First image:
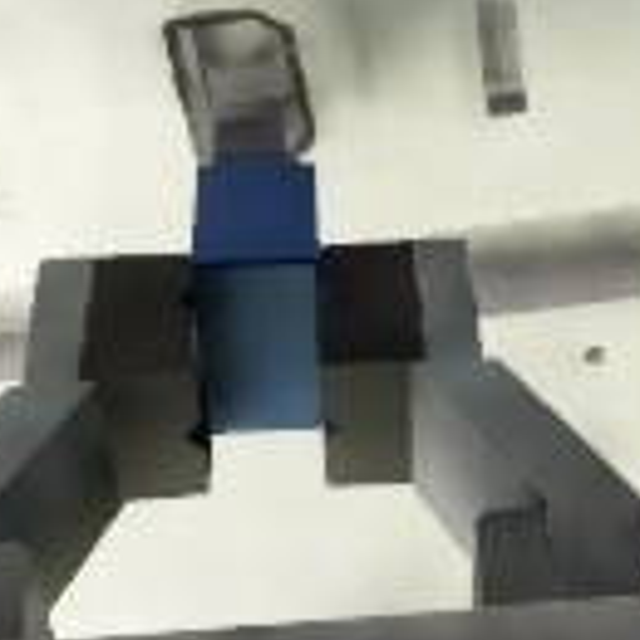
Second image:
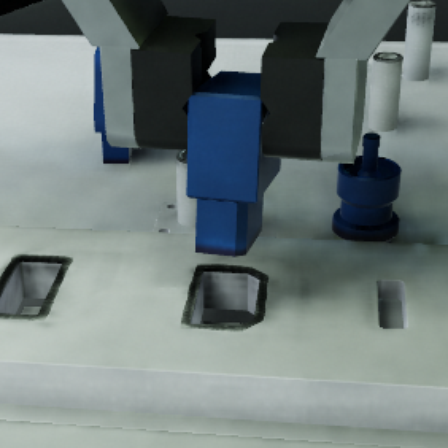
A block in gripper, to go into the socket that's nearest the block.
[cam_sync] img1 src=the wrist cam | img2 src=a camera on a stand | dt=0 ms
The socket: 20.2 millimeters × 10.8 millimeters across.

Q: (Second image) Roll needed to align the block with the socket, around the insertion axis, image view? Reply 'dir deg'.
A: ccw 7
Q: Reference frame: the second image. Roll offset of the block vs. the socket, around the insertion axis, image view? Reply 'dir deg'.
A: cw 7
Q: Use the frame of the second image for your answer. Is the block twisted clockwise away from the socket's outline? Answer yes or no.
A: Yes
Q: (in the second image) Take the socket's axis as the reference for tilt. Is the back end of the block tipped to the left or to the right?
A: right
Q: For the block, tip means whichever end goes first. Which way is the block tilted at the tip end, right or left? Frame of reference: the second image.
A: Left
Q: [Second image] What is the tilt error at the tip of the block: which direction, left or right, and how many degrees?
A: Left, 2°
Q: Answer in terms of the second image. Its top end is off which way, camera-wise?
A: Away from the camera.
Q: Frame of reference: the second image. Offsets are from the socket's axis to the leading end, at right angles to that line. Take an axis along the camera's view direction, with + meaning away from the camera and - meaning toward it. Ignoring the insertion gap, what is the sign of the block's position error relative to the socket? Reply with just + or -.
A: -
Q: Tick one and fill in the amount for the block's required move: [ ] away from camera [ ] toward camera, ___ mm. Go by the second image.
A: Away from camera, 5.6 mm
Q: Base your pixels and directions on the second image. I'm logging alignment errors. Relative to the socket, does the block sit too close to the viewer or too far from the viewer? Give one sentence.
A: It sits too close to the viewer.
